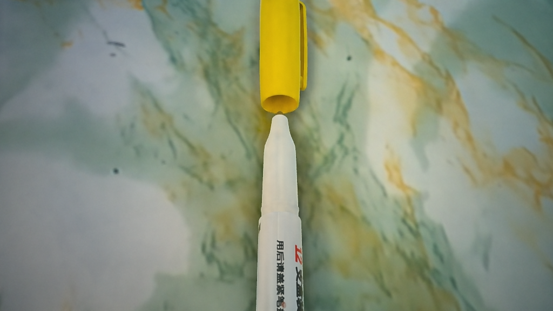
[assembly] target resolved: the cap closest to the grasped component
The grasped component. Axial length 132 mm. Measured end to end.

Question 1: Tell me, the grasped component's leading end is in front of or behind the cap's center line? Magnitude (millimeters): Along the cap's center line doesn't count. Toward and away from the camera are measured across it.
in front, 1.6 mm
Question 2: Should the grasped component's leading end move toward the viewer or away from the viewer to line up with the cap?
away
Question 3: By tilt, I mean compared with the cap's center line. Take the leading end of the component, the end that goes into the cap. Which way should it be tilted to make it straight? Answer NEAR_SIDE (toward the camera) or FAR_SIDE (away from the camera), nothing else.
NEAR_SIDE
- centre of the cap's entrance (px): (280, 104)
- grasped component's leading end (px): (279, 111)
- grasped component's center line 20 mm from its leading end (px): (279, 174)
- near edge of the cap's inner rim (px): (280, 95)
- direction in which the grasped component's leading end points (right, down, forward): [0.00, -0.83, 0.55]
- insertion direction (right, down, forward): [0.00, -0.90, 0.44]
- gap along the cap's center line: 3.3 mm
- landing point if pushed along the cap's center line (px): (279, 101)
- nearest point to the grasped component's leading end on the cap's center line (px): (280, 114)
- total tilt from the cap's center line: 7 deg
